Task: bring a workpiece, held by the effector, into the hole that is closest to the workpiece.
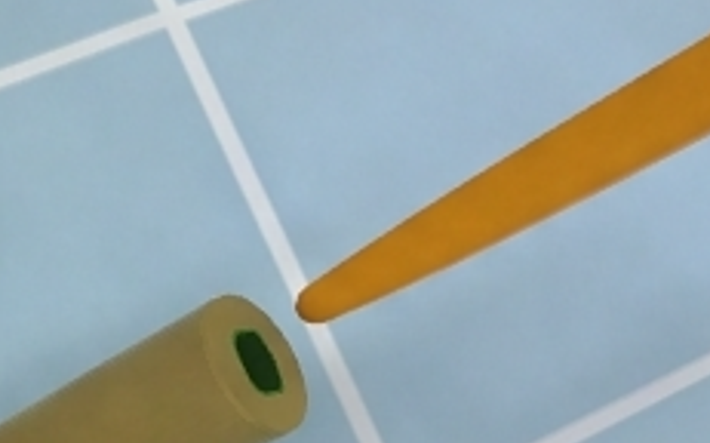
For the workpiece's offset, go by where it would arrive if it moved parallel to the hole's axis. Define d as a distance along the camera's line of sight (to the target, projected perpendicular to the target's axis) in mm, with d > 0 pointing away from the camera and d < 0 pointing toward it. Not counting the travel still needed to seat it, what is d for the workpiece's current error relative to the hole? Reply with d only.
2.6
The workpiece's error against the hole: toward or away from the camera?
Away
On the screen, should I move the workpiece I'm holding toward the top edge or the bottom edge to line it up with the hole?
bottom
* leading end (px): [299, 314]
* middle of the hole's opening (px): [258, 361]
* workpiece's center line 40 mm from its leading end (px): [627, 131]
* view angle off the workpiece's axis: 65°
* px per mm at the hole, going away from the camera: 4.7
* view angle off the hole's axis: 62°
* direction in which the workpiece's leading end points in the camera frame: [-0.87, 0.47, 0.16]
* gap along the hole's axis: 5.3 mm
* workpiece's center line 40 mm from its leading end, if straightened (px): [625, 128]
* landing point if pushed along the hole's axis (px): [258, 337]
